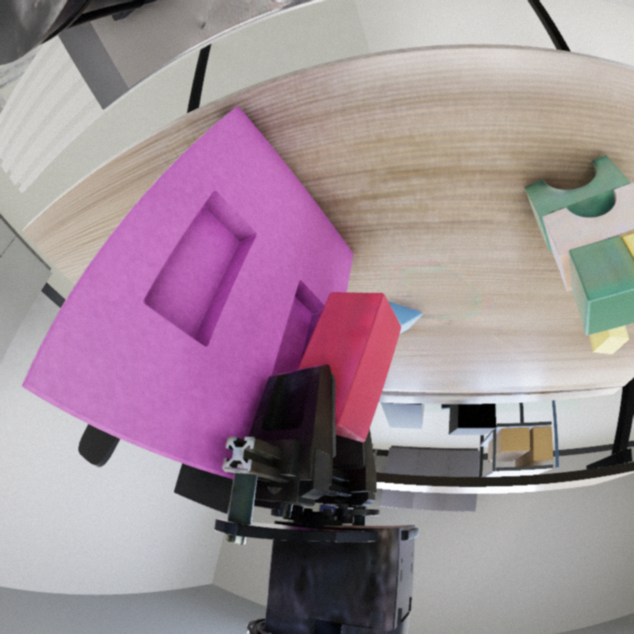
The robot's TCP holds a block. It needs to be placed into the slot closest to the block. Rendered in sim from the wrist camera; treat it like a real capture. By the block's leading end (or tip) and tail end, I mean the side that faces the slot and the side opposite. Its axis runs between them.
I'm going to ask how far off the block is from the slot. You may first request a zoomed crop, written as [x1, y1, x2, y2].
[210, 230, 460, 480]
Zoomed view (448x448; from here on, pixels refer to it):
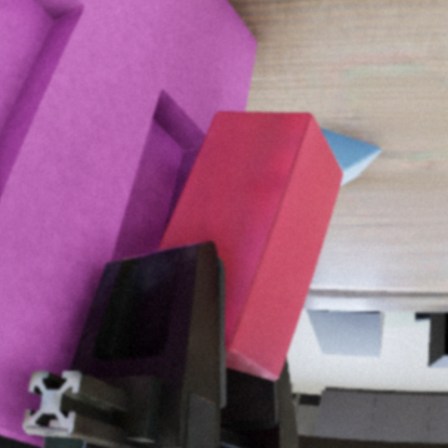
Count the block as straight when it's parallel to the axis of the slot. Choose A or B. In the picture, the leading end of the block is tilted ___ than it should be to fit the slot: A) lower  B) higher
B
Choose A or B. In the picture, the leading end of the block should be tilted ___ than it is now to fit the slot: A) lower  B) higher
A
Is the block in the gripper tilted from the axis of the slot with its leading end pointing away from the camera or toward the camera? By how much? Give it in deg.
2° away
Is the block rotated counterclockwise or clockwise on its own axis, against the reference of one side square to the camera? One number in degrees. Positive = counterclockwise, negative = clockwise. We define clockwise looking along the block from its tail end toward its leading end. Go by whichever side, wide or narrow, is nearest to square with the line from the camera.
-21
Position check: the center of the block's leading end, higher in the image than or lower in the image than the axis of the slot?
lower
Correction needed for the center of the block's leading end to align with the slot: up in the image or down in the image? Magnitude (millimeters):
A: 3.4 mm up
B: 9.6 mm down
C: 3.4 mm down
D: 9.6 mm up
D
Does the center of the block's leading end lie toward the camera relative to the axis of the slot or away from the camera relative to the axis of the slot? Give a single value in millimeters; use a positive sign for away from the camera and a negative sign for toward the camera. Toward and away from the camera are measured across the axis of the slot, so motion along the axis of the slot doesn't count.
-2.1
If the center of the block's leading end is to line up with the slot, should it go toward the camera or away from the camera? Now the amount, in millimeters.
2.1 mm away
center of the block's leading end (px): [199, 233]
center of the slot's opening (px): [167, 202]
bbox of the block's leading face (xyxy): [124, 109, 256, 354]
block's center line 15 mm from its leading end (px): [248, 241]
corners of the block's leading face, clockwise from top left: [215, 109], [256, 166], [184, 354], [124, 320]
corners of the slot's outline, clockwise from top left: [161, 87], [213, 143], [174, 323], [104, 282]
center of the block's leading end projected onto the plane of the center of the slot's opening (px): [167, 237]
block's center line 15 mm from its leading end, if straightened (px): [248, 228]
